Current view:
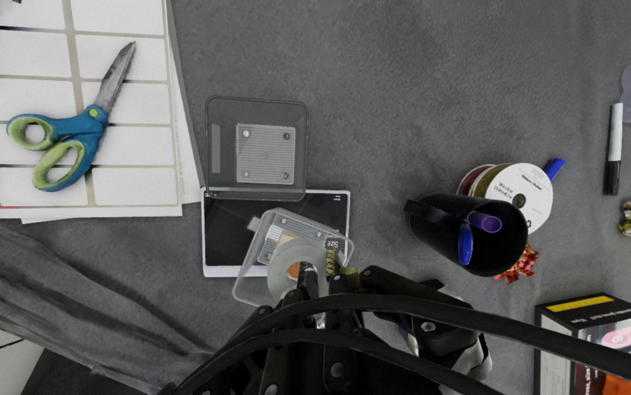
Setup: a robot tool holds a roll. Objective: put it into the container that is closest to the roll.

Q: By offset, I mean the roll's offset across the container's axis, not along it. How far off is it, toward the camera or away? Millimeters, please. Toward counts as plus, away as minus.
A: +16 mm
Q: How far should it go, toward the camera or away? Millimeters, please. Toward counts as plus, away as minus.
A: -16 mm
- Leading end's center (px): (301, 268)
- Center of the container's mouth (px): (294, 269)
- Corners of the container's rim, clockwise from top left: (266, 209), (355, 243), (319, 324), (231, 296)
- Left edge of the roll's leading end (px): (269, 270)
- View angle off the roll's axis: 23°
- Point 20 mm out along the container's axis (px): (294, 279)
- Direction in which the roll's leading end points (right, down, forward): [-0.09, -0.10, 0.99]
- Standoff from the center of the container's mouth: 3.3 cm
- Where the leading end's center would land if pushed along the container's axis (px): (300, 253)
